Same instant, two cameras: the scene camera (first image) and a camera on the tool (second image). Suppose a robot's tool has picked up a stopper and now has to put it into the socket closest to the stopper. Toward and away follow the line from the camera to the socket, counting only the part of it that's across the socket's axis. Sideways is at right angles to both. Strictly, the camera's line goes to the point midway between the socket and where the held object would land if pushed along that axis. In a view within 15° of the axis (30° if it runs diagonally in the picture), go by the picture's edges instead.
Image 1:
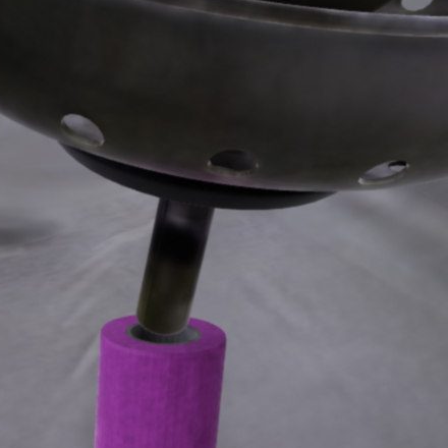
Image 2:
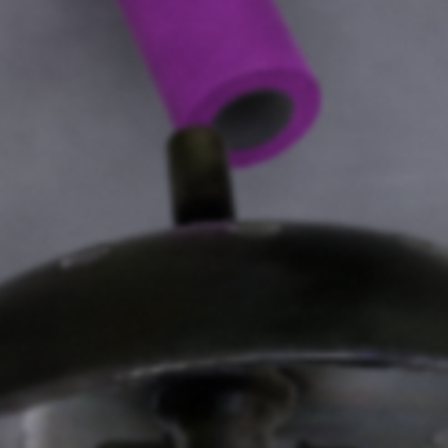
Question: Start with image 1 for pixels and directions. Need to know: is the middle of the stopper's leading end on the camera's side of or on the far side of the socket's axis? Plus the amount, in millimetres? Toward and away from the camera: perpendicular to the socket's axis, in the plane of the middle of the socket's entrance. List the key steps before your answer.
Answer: Image 1: leading end at (160, 325), socket at (163, 332)
Image 2: leading end at (195, 138), socket at (251, 119)
Let g be the gap along the axis, d the offset away from image 1's camera, and s the offset to the right in image 1
s ≈ -0.4 mm
In image 1 it looks 0.9 mm out along the axis: 0.95 g + 0.31 d = 0.9
In image 2 it looks -6.4 mm across the axis (right is positive): 0.72 d - 0.69 s = -6.4
Solving: g = 4.0 mm, d = -9.3 mm
Answer: 9.3 mm to the camera's side
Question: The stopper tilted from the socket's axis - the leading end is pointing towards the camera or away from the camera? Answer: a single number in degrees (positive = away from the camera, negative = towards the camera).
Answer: 12
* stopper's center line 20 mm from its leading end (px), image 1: (192, 180)
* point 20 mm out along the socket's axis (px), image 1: (174, 185)
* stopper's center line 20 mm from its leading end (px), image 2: (212, 291)
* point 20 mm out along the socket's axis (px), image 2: (316, 256)
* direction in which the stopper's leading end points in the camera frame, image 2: [-0.01, -0.88, 0.47]
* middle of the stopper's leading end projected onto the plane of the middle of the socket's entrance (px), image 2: (182, 111)
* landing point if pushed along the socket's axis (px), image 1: (158, 355)
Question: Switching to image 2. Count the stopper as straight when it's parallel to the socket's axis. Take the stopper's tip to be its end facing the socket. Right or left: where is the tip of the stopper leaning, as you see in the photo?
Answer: right
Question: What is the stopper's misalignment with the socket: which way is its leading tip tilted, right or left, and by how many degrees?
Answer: Right, 14 degrees
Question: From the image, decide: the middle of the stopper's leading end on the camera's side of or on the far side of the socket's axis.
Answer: camera's side
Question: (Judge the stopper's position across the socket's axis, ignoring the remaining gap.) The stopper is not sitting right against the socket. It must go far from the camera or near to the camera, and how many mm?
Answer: Far from the camera, by 6.7 mm.
